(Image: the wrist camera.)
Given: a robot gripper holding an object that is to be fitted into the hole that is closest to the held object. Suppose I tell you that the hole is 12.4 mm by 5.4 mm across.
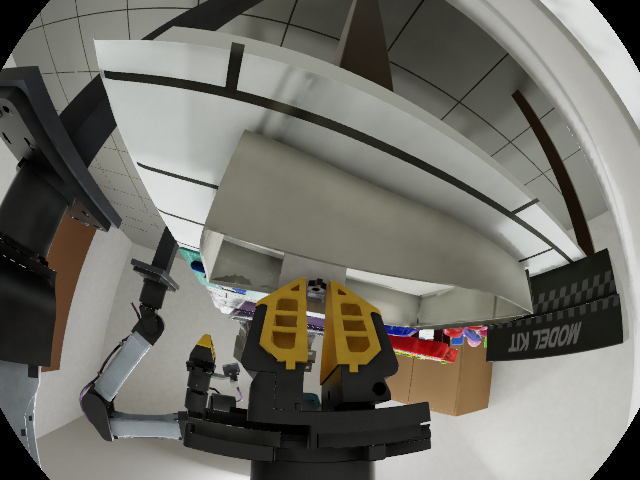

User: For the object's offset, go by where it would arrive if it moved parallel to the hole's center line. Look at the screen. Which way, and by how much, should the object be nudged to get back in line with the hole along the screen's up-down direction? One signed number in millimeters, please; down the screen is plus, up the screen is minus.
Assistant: +3 mm
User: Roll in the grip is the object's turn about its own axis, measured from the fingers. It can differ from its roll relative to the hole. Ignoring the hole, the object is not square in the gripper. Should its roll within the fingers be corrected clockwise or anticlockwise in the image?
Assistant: Anticlockwise
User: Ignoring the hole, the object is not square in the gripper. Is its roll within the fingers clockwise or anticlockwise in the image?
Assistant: Clockwise
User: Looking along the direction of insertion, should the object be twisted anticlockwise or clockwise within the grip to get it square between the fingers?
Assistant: anticlockwise
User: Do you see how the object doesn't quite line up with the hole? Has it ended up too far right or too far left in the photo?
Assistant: It's ended up too far left.
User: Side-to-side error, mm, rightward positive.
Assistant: -3 mm
